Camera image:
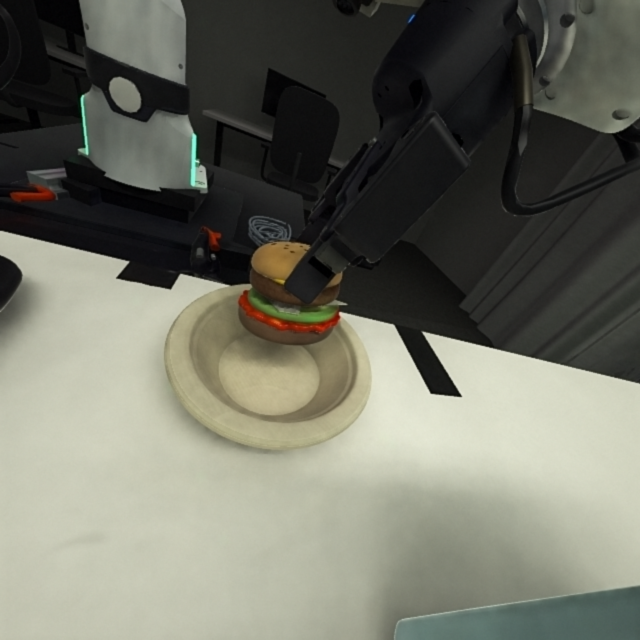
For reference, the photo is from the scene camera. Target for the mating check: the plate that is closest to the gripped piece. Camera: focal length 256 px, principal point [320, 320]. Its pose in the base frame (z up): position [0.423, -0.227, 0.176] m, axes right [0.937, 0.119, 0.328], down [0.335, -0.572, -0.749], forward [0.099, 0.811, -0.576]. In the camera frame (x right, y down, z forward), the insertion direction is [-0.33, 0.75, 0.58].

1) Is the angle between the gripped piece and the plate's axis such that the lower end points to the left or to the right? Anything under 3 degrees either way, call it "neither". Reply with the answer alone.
Right
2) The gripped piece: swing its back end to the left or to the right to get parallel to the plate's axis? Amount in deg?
Right, 9 degrees
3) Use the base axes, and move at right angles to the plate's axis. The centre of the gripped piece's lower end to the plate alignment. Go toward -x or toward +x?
+x
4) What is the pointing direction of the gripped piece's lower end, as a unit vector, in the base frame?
[0.16, -0.20, -0.97]
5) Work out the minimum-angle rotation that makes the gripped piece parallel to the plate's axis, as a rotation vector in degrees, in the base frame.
[12, 9, 0]
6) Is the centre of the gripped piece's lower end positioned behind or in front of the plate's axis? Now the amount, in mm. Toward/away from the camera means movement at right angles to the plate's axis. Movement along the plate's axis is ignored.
Behind, 14 mm
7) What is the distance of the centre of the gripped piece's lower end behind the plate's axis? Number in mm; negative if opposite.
14
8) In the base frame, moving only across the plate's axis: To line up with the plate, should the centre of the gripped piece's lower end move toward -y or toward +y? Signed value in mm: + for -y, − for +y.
14
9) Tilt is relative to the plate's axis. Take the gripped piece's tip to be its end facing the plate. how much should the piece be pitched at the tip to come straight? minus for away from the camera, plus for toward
-12°
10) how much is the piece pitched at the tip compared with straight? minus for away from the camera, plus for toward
+12°
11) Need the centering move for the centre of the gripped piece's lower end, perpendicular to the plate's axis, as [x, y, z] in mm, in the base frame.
[1.9, -13.5, 0.0]
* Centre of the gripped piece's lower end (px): [286, 323]
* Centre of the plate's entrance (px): [281, 343]
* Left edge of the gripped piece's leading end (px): [242, 315]
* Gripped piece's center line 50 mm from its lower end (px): [296, 263]
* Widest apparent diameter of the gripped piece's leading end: 89 px
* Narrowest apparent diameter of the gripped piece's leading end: 40 px
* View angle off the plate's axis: 47 degrees
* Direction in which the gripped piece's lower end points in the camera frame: [-0.19, 0.89, 0.41]
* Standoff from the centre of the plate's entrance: 10 mm
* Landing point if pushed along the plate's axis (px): [283, 332]
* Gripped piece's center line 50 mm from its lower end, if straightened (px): [304, 270]
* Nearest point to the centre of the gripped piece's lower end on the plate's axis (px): [284, 334]
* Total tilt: 15 degrees
